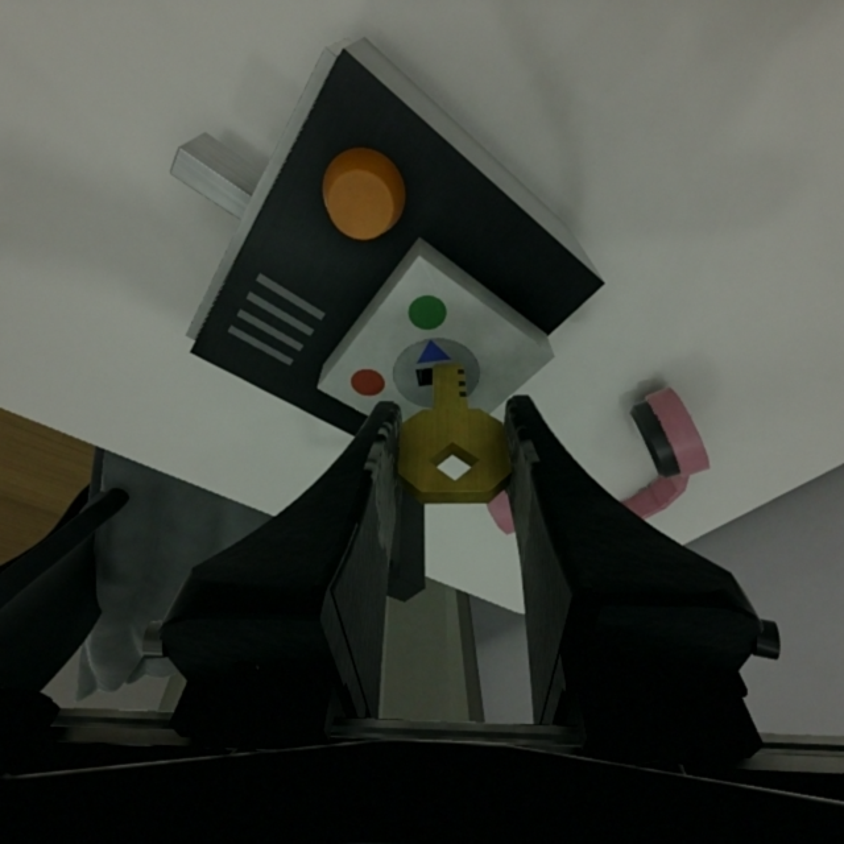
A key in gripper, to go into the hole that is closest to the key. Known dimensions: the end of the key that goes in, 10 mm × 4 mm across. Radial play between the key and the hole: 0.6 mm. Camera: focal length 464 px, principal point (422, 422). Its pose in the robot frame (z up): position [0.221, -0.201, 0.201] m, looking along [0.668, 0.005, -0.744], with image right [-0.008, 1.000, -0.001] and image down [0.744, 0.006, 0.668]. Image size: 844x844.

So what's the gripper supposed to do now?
Roll the key 7 degrees anticlockwise, as seen from its rear end. Shift the key 4 mm to the left and 8 mm away from the viewer. Then guide it straight in.
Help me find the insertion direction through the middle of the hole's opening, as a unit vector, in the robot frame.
[0.00, 0.00, -1.00]
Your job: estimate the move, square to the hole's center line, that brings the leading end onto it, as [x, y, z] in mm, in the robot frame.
[8.1, -3.4, 0.0]
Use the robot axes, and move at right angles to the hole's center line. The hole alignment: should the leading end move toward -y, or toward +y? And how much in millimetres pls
3 mm -y
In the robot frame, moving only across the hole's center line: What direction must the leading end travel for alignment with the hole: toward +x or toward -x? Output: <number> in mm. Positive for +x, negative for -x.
8
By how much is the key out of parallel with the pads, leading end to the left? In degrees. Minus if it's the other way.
2
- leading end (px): (447, 365)
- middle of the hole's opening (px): (436, 375)
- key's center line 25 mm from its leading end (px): (450, 417)
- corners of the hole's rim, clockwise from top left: (417, 370), (452, 366), (454, 380), (420, 384)
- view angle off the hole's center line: 36 degrees
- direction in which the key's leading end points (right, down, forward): [0.01, -0.68, 0.74]
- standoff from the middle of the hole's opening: 5 mm
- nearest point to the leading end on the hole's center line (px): (436, 385)
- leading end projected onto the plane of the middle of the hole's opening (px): (447, 356)
